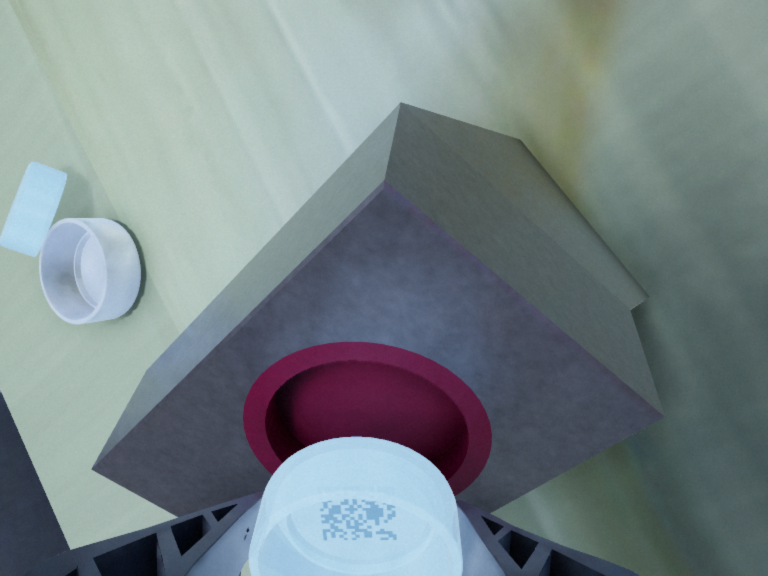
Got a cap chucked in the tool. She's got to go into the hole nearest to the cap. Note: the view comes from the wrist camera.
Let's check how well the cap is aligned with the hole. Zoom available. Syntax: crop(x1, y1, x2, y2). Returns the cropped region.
crop(130, 176, 530, 576)
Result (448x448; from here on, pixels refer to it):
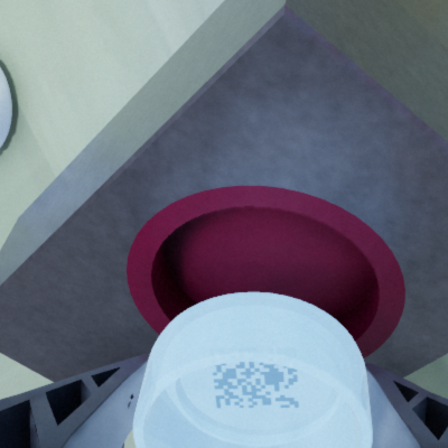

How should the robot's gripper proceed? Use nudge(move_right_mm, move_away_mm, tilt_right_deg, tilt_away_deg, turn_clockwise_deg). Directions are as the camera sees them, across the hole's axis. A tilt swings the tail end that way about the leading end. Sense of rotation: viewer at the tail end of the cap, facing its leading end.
nudge(-0.8, -4.7, -3, 7, 0)

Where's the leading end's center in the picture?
[257, 370]

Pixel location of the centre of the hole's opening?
[264, 292]

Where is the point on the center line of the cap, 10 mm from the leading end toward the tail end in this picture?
[253, 425]

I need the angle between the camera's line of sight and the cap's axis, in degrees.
47°

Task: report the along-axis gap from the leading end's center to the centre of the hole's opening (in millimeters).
11 mm

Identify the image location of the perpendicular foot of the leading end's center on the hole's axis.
[255, 349]

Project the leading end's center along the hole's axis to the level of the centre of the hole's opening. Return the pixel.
[266, 312]
